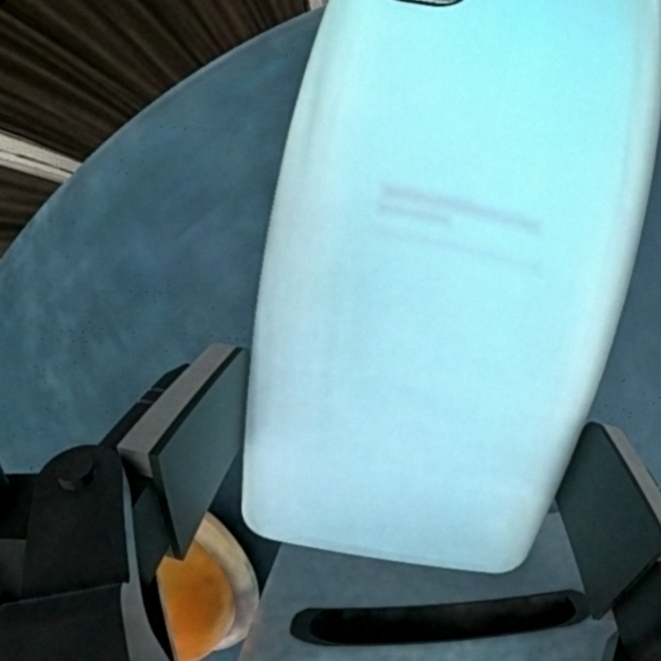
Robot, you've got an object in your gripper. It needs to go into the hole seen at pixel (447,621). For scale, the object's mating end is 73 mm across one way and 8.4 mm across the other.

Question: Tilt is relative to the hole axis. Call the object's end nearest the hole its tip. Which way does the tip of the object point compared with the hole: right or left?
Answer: Left
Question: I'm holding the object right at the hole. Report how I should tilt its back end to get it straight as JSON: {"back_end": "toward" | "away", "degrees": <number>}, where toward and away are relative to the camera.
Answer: {"back_end": "away", "degrees": 5}
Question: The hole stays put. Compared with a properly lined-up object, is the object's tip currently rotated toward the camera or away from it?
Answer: The tip is rotated 5° away from the camera.
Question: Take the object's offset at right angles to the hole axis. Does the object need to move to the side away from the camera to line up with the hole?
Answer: Yes
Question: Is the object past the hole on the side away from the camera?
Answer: No
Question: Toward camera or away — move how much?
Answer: 1.5 mm away from the camera.
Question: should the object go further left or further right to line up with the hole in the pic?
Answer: further right
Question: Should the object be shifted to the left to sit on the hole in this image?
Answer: No
